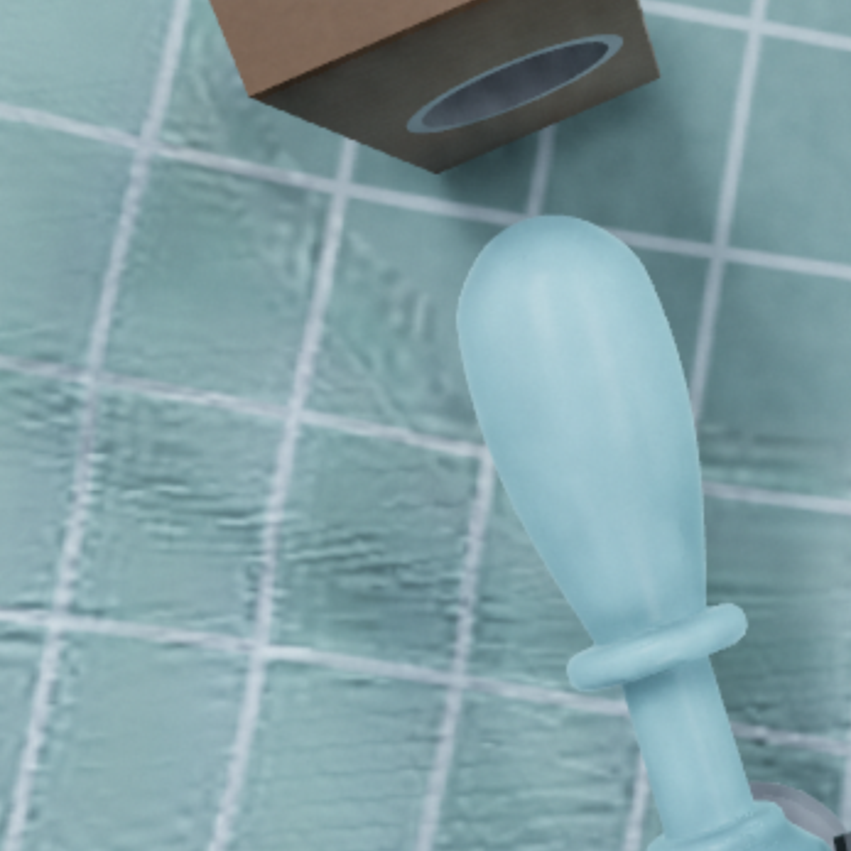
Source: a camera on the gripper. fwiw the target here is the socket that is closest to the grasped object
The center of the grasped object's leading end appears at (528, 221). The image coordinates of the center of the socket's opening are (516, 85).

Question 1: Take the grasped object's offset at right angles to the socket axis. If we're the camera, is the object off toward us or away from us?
toward us
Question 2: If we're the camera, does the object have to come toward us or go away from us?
away from us
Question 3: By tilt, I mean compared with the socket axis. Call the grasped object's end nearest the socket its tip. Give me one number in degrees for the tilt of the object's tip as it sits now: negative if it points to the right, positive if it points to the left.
-6°
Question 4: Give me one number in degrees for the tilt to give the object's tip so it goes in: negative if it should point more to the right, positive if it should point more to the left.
+6°
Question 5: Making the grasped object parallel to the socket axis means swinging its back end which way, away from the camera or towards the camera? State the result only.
Away
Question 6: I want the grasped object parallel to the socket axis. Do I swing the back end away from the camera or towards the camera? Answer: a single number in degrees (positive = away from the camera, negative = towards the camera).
9
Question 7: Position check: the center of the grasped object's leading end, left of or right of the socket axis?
Left
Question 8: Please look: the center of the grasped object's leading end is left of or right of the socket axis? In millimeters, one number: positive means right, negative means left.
-7
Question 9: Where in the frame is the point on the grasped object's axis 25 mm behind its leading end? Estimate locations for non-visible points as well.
(574, 373)
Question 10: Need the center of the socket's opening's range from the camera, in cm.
22.2 cm
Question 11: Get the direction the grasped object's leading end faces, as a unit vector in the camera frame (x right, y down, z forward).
[-0.30, -0.93, 0.22]
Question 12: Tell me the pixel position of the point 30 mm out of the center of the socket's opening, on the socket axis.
(587, 253)
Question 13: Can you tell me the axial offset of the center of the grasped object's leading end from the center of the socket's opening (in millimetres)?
23
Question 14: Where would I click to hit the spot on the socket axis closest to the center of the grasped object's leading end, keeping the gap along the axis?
(569, 211)
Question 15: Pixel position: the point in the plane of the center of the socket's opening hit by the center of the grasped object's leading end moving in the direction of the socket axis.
(473, 89)
